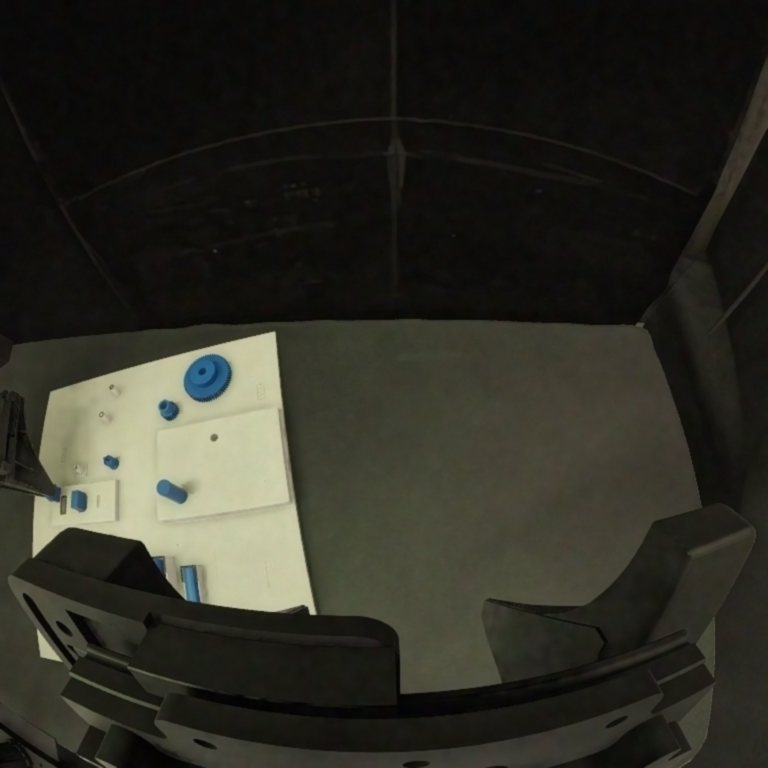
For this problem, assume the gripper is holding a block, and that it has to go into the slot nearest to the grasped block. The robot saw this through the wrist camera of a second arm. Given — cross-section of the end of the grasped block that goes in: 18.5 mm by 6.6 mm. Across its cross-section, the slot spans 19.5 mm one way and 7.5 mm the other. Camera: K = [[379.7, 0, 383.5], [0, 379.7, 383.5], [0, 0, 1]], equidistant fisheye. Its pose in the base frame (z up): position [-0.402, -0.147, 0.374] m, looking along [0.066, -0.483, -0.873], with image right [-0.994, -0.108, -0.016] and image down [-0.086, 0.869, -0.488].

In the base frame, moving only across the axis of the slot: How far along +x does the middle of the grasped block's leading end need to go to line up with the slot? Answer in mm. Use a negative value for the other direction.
-2.8

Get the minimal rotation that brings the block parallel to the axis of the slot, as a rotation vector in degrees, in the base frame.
[1, -9, 0]

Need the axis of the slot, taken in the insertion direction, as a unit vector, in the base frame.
[0.00, 0.00, -1.00]

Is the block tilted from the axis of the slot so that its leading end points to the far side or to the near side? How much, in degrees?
near side, 9 degrees

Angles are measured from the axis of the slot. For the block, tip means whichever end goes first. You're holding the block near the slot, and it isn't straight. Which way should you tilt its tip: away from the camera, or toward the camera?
away

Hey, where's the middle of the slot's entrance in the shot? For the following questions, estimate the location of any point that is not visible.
(63, 505)

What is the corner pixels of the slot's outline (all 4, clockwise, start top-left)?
(61, 497), (65, 497), (65, 512), (61, 512)

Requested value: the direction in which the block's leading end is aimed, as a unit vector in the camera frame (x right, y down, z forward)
[0.17, 0.47, 0.86]

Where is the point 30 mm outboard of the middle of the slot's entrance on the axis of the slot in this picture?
(47, 498)

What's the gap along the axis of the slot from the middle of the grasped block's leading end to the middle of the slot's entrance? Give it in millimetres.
9.5 mm

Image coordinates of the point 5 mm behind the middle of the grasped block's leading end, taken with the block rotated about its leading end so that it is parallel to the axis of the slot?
(56, 494)

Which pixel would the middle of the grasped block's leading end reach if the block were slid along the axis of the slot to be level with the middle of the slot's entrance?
(64, 497)
